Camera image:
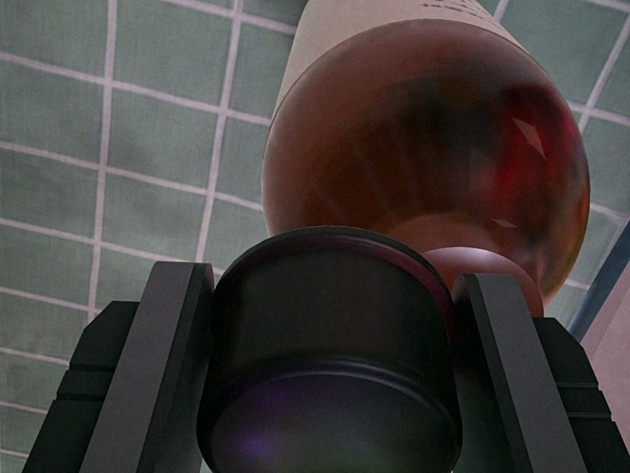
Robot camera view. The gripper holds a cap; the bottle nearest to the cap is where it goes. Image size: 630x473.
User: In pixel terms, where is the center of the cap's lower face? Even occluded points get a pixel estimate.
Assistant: [331, 323]

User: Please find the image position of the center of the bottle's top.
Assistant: [450, 325]

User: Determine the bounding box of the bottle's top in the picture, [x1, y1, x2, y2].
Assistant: [359, 247, 543, 392]

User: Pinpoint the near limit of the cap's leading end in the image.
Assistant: [313, 224]

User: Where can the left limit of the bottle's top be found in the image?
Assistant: [359, 333]

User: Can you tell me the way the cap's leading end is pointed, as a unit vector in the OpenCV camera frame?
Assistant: [0.04, -0.59, 0.81]

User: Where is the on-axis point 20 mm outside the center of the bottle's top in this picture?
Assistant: [475, 431]

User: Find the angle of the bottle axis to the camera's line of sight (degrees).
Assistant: 39°

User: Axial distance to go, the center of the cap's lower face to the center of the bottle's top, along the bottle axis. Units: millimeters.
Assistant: 3.4 mm

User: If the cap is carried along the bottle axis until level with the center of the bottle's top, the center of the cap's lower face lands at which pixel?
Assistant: [331, 308]

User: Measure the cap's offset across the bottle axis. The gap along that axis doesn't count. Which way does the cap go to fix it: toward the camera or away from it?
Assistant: Away from the camera, 4.9 mm.

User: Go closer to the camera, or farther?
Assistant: Farther.

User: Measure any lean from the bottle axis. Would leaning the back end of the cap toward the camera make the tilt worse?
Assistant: No

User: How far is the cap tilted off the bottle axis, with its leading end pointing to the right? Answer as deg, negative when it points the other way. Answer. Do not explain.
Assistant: 1

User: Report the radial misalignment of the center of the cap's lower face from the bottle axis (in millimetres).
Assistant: 17.4 mm
